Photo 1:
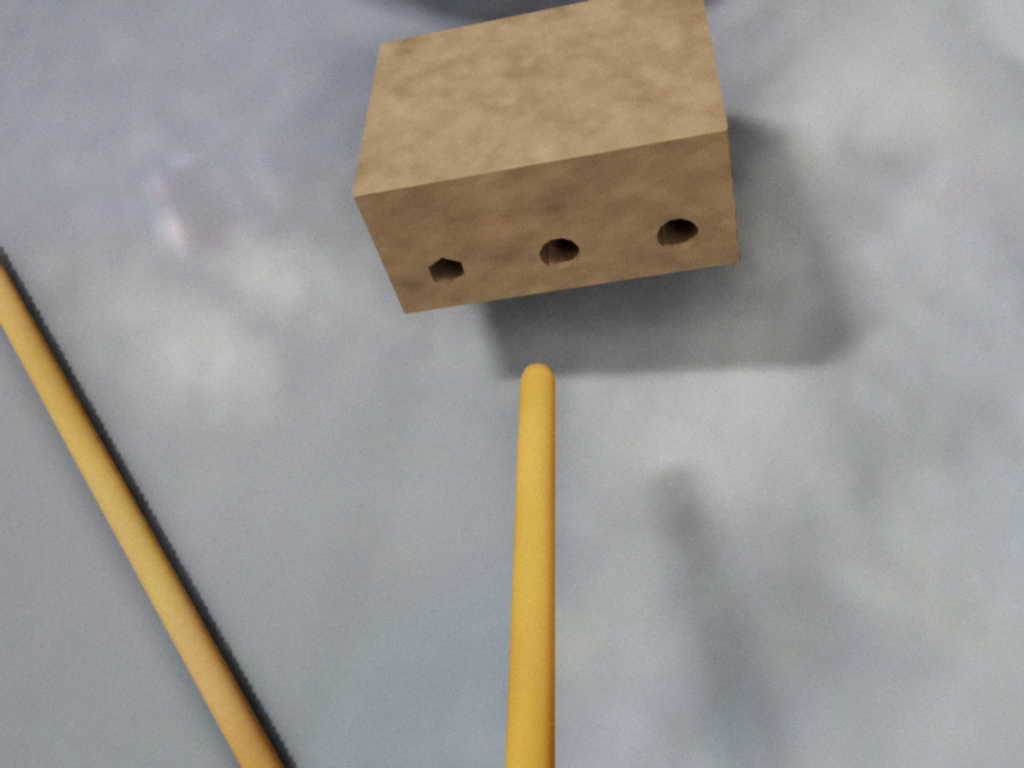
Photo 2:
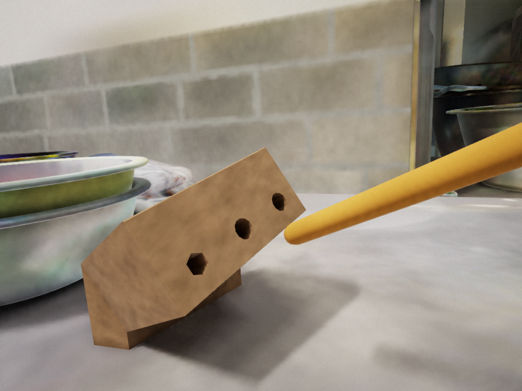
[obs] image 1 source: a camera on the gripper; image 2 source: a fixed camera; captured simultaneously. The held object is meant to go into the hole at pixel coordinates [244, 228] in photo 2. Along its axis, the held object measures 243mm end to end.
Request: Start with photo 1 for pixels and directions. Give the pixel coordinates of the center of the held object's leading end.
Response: (537, 372)
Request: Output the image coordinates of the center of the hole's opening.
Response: (560, 253)
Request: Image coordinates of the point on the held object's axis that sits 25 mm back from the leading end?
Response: (535, 483)
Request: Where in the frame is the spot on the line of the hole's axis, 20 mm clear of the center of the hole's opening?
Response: (561, 327)
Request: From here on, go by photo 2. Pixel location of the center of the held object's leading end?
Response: (290, 235)
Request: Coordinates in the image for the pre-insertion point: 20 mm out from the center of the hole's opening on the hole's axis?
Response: (280, 209)
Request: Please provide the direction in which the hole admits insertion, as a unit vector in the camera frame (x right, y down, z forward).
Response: [-0.60, 0.37, 0.71]
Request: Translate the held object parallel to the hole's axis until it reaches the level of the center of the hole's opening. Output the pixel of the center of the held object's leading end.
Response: (245, 255)
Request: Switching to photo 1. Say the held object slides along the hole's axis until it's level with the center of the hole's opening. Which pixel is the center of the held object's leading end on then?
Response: (538, 286)
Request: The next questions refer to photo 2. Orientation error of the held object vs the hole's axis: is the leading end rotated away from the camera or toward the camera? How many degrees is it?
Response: 1° away
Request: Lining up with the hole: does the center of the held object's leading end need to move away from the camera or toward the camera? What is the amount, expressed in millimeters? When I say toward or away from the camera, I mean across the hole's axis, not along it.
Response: 4.6 mm away
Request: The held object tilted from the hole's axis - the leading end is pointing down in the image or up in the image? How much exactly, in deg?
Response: 1° up
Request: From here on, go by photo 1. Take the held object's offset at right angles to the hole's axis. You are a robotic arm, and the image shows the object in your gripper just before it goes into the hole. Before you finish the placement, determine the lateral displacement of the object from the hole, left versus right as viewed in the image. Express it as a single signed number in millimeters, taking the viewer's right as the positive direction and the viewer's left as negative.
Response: -4.3 mm
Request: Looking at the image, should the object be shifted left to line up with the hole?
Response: No
